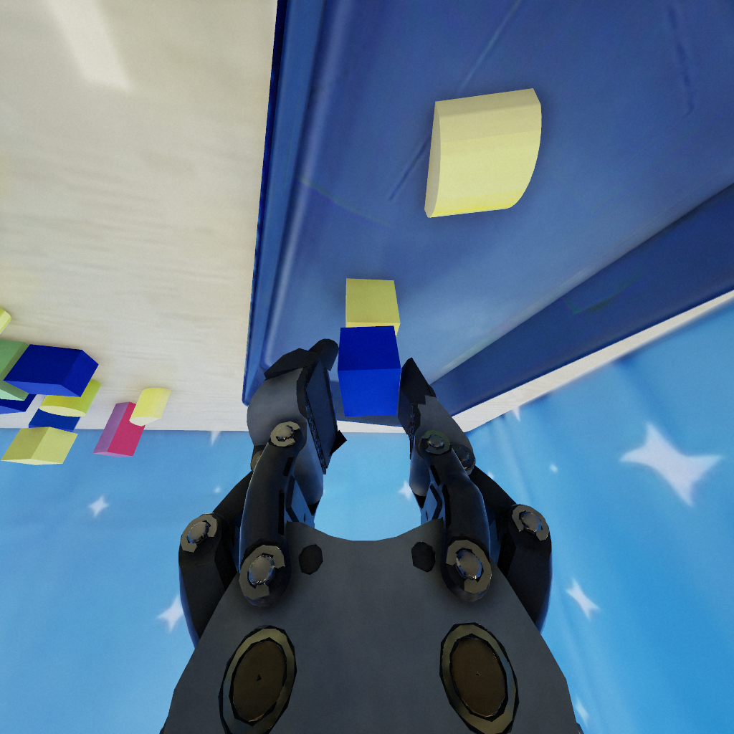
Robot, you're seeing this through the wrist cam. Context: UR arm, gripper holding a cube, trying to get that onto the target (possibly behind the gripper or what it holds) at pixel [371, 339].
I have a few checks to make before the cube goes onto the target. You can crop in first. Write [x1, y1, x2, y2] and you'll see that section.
[300, 310, 420, 430]
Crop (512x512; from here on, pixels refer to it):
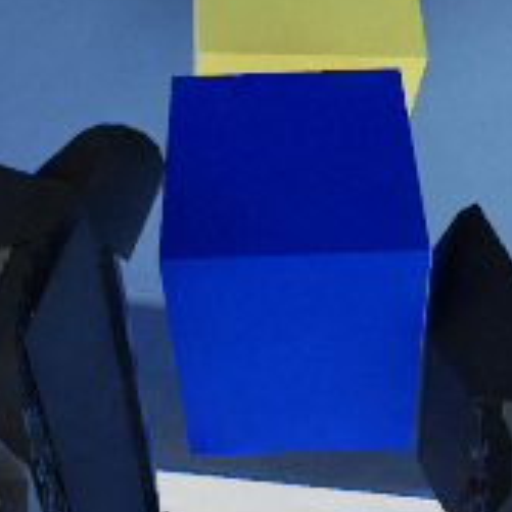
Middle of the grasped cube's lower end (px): [289, 180]
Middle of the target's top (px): [303, 125]
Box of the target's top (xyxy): [195, 52, 429, 185]
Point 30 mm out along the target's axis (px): [316, 332]
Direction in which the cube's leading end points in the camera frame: [-0.03, -0.72, 0.69]
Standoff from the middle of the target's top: 7 mm
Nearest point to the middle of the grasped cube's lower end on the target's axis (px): [305, 167]
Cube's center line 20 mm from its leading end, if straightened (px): [297, 318]
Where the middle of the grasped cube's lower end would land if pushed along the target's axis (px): [287, 139]

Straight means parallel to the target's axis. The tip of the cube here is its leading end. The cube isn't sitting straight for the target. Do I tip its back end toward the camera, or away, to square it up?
Away

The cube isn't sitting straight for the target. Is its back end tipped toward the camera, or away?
Toward

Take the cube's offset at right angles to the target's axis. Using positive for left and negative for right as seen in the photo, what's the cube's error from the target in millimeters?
+2 mm

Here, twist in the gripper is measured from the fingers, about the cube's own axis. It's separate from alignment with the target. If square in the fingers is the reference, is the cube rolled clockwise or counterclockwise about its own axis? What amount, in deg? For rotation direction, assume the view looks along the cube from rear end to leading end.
0°

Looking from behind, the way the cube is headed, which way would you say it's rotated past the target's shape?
Counterclockwise.

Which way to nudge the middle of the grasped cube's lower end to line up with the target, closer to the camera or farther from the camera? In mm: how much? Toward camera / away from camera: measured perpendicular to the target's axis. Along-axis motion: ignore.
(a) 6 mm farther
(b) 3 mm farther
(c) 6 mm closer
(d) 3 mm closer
d
